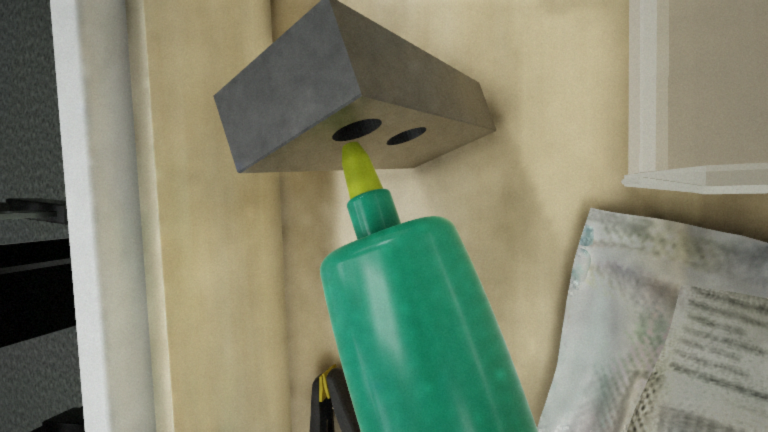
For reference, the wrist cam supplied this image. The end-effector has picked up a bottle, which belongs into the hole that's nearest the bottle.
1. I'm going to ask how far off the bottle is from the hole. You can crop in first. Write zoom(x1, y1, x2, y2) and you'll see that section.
zoom(210, 70, 460, 320)
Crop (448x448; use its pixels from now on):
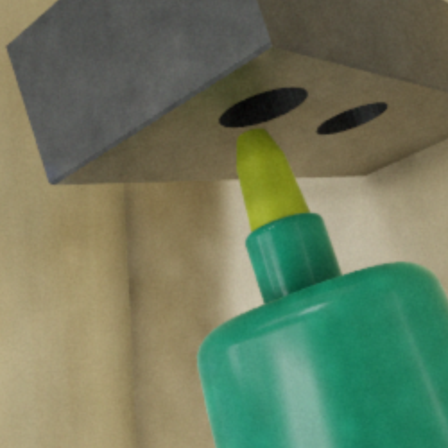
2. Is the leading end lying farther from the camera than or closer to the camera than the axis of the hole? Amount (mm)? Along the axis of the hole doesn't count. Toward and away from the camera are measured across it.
Farther, 4.9 mm
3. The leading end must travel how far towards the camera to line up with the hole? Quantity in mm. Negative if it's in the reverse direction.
4.9
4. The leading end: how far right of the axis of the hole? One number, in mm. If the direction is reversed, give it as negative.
-3.3
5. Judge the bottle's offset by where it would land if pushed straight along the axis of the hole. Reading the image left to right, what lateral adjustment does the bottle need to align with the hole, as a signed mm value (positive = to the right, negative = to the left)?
+3.3 mm
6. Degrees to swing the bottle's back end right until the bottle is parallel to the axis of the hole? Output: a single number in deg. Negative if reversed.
0
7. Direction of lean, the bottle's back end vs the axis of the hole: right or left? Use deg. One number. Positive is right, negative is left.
0
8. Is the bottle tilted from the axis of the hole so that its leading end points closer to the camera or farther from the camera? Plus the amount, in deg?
Farther, 4°
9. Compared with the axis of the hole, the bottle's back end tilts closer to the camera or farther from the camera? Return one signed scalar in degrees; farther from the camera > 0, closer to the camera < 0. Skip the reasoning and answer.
-4
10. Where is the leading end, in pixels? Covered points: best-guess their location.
[251, 134]
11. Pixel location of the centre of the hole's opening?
[263, 108]
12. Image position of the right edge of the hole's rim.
[308, 93]
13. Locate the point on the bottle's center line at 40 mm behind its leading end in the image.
[327, 362]
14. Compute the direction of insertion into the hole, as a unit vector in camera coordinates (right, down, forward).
[-0.32, -0.94, 0.07]
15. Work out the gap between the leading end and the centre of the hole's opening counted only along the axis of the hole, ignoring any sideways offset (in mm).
2.0 mm
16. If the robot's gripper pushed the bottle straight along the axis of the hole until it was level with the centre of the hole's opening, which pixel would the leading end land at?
[247, 123]
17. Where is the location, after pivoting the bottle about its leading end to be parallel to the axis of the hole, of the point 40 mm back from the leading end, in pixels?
[327, 361]
